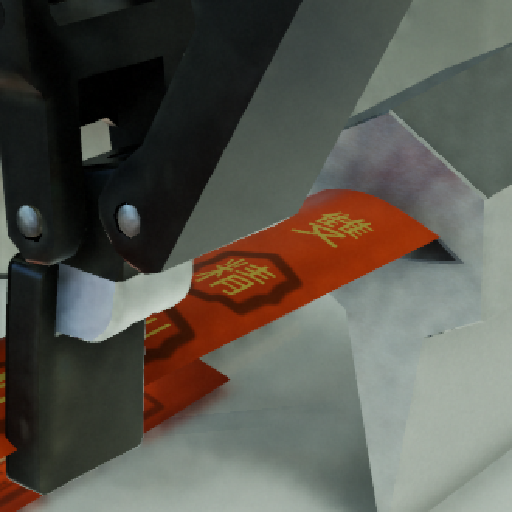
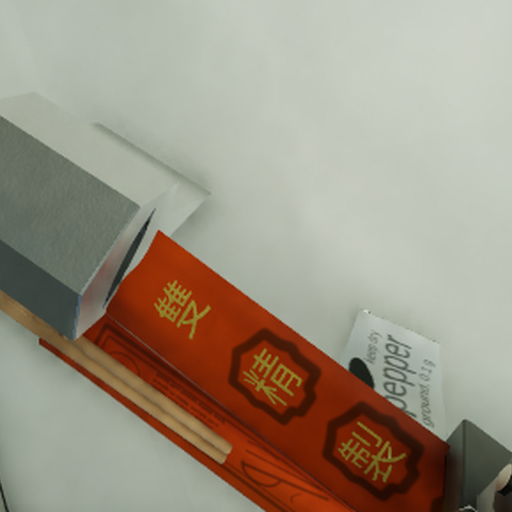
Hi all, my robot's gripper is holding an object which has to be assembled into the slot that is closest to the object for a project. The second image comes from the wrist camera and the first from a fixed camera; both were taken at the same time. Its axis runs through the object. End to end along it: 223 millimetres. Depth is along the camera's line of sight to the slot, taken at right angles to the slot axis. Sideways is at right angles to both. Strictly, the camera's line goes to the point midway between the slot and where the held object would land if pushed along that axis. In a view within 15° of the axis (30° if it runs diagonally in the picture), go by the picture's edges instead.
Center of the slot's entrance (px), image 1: (387,233)
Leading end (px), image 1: (382,211)
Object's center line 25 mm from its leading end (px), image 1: (292,254)
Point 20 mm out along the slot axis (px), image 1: (321,271)
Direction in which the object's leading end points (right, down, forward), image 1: [0.66, -0.30, 0.69]
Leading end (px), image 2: (129,270)
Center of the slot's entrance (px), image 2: (128,259)
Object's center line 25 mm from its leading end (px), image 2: (210,333)
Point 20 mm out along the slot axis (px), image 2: (193,302)
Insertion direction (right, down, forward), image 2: [-0.84, -0.49, 0.22]
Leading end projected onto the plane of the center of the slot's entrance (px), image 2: (119,264)
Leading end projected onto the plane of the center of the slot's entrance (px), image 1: (391,205)
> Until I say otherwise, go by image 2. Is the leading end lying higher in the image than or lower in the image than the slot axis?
Lower
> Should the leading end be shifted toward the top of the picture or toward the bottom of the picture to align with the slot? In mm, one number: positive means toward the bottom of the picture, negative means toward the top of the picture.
-2.2
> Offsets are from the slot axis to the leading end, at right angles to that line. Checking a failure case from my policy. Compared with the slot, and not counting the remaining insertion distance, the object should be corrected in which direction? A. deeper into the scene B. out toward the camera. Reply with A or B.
A
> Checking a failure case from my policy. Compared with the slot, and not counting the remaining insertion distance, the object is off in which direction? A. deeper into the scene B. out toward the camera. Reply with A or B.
B
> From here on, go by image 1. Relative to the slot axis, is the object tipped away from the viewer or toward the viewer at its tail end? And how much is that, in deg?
2 degrees away
